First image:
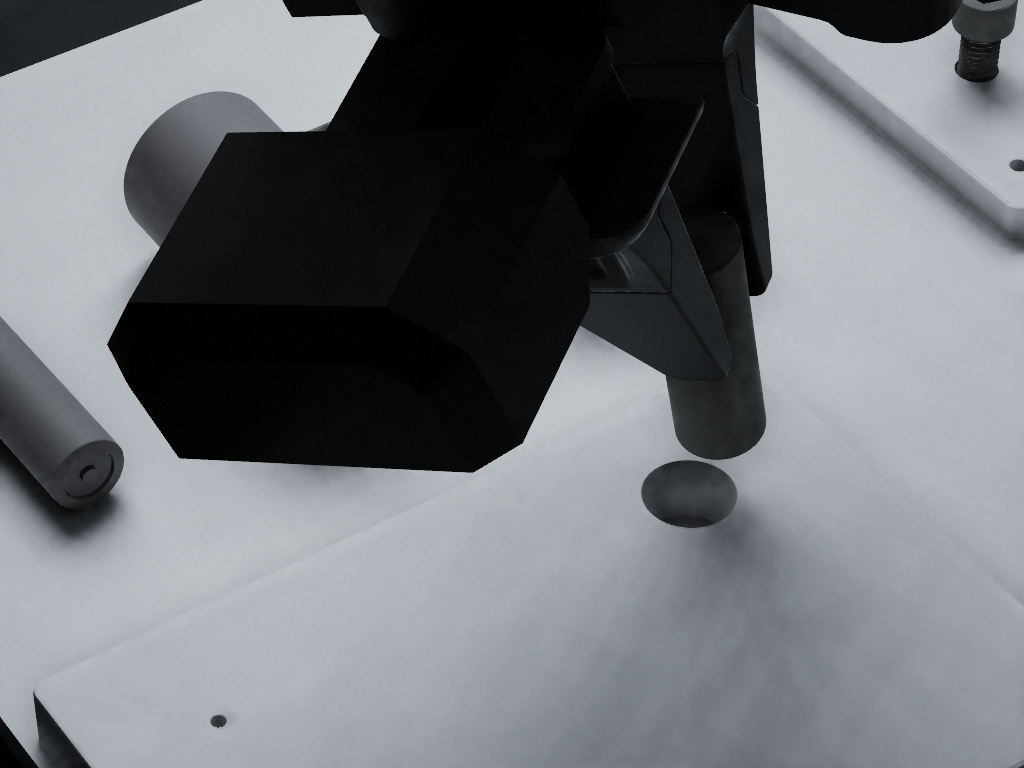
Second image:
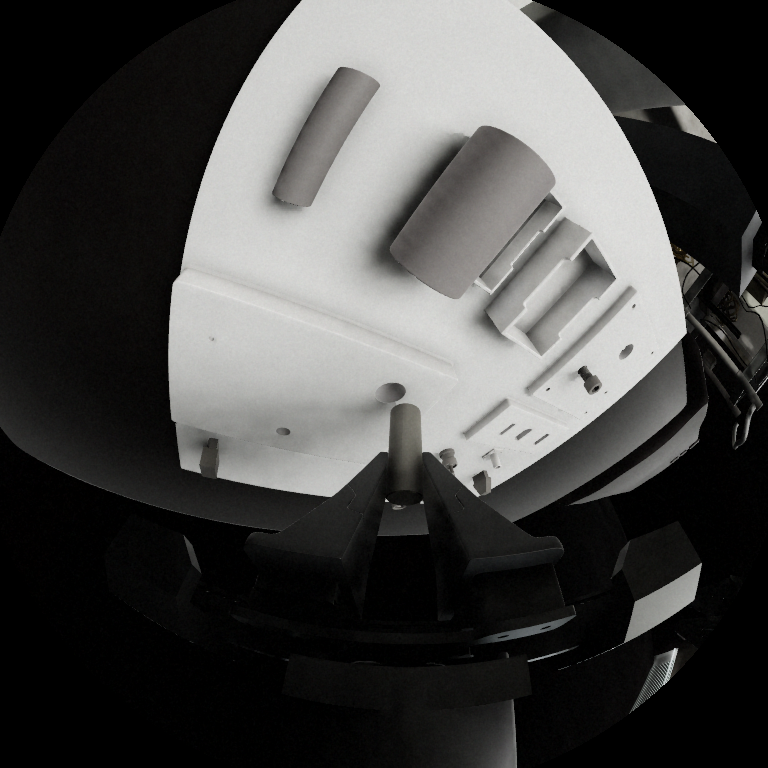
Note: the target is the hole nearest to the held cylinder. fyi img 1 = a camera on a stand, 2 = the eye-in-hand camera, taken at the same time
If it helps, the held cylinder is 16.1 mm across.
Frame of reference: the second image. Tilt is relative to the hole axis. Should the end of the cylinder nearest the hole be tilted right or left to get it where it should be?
left
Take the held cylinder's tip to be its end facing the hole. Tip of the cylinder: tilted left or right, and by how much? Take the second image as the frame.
Right by 10°
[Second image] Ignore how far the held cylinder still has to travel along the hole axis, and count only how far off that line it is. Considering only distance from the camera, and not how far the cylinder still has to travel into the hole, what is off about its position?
It is too far from the camera
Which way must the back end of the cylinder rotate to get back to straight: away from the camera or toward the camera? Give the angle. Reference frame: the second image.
Away from the camera, 6°
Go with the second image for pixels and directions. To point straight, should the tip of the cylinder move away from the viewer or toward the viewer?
toward
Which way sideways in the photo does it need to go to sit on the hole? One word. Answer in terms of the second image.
left
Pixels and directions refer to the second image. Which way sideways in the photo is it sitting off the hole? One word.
right
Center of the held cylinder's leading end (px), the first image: (720, 425)
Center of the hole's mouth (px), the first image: (689, 493)
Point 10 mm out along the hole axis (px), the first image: (691, 452)
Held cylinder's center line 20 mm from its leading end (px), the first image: (709, 352)
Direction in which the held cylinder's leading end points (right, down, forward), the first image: [0.14, 0.63, 0.76]
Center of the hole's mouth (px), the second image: (390, 393)
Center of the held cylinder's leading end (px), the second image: (405, 412)
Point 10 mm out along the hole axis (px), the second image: (393, 407)
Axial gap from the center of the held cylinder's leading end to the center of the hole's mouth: 12.2 mm
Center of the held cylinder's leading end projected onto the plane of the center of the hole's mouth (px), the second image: (401, 395)
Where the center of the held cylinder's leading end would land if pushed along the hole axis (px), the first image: (717, 475)
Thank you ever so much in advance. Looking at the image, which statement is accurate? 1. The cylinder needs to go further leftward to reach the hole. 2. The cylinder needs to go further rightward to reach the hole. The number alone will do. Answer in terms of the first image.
1
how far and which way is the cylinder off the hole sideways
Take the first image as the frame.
4.7 mm right
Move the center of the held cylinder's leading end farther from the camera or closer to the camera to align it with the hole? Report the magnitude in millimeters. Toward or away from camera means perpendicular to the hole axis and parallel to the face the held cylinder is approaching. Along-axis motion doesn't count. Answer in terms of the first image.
5.0 mm closer
